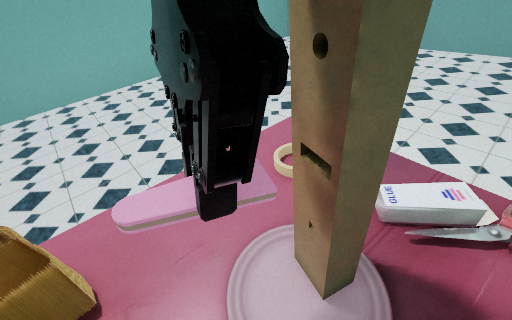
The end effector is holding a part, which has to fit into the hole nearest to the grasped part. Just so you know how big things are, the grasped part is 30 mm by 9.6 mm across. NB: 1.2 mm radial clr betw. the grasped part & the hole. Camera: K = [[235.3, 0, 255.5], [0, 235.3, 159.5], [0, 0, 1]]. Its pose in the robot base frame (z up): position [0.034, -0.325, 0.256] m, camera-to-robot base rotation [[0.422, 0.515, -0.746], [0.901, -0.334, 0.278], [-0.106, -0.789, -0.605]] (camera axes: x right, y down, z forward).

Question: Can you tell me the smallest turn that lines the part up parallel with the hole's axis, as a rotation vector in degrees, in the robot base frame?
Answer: [8, 0, 0]

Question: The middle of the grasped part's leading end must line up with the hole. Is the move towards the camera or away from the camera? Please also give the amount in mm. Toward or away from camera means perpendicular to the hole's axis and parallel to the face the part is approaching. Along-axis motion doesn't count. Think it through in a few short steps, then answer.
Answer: Leading end at (265, 176), hole at (314, 160)
Gap along the axis ≈ 35.9 mm
Pushed straight in, it lands at (314, 156)
Its miss has a component of 1.8 px towards the camera
Scale that way ≈ 0.78 px/mm
Offset = 1.8 / 0.78 = 2.3 mm
Answer: 2.3 mm away

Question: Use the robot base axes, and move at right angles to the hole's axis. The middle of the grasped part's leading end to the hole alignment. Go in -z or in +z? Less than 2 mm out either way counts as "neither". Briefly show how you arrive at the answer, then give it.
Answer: Move down in the image ≈ 2.2 mm, along [0.70, 0.00, -0.72]
Move away from the camera ≈ 2.3 mm, along [-0.72, 0.00, -0.70]
z: 2.2 × -0.72 + 2.3 × -0.7 = -3.2 mm
Answer: -z

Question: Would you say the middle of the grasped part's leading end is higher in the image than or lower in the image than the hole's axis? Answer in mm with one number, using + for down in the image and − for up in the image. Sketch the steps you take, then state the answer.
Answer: Leading end at (265, 176), hole at (314, 160)
Gap along the axis ≈ 35.9 mm
Pushed straight in, it lands at (314, 156)
Its miss has a component of 3.5 px up in the image
Scale that way ≈ 1.55 px/mm
Offset = 3.5 / 1.55 = 2.3 mm
Answer: -2.3

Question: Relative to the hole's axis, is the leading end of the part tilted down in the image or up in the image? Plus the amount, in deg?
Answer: 6° down

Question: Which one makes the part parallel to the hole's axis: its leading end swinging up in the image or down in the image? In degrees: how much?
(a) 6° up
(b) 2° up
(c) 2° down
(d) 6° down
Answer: a

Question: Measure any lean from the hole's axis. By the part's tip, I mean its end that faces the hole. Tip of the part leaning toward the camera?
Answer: No

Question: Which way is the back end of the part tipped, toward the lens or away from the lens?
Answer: Toward the lens

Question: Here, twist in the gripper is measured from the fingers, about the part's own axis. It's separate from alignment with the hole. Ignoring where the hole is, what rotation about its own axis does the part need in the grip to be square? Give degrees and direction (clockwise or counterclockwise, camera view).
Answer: 14° counterclockwise

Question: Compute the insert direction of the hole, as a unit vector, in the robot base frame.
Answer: [0.00, 1.00, 0.00]

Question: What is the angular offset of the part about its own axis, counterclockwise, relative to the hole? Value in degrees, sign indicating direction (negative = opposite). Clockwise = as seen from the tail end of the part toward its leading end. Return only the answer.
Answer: -9

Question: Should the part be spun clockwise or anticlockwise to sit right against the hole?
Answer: anticlockwise
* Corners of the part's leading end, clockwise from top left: (255, 154), (278, 188), (275, 199), (254, 165)
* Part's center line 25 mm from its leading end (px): (225, 187)
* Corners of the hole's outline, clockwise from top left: (300, 141), (331, 166), (330, 181), (300, 155)
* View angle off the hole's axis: 61°
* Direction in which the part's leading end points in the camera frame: [0.90, -0.22, 0.36]
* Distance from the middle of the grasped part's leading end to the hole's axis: 3.2 mm
